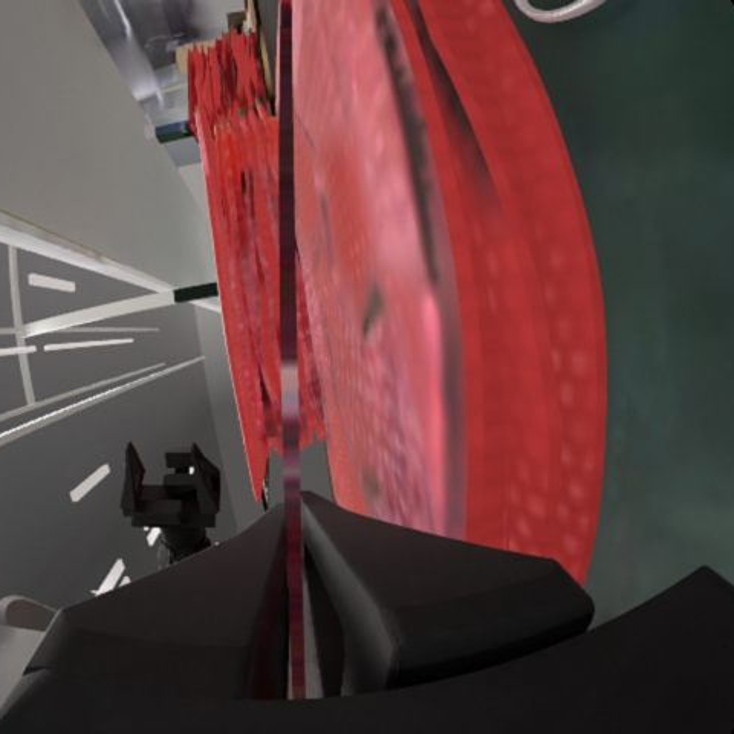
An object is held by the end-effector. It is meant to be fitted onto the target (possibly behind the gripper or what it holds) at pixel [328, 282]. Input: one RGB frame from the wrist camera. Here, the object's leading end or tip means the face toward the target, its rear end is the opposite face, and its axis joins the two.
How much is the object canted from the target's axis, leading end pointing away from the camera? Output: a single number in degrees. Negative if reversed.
-1.2

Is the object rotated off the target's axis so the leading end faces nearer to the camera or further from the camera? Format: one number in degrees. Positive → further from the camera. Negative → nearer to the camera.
-1.2

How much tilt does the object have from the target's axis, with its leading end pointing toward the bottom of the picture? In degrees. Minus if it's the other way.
7.9

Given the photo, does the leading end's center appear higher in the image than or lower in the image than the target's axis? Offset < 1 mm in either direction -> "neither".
Lower

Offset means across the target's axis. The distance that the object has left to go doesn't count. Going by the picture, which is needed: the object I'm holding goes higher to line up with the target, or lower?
higher

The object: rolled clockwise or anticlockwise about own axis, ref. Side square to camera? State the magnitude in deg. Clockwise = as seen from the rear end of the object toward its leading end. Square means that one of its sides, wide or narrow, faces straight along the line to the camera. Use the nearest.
Anticlockwise, 1.7°

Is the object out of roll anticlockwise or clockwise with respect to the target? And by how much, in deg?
Anticlockwise, 7.0°

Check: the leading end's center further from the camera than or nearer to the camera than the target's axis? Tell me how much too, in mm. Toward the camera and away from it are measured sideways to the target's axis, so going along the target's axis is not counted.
Hard to tell from this view: somewhere between 1.0 mm further and 15.0 mm further. A closer look or another angle would help.

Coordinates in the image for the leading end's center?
(290, 362)

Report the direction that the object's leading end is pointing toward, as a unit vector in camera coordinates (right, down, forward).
[1.00, -0.02, 0.05]

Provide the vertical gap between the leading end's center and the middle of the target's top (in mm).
19.6 mm

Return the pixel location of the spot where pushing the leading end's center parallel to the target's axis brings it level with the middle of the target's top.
(336, 355)

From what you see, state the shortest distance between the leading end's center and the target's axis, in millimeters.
30.4 mm
